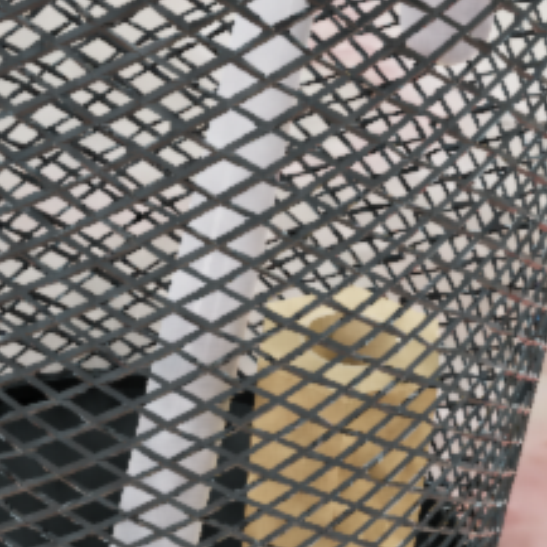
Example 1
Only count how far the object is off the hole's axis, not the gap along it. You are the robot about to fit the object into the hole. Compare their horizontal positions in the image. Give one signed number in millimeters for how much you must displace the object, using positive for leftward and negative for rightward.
+4.9 mm
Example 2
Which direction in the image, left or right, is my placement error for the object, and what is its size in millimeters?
Right, 4.9 mm
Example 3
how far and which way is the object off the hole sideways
4.9 mm right
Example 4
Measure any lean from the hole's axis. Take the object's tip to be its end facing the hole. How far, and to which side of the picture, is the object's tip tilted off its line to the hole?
5.6° to the right
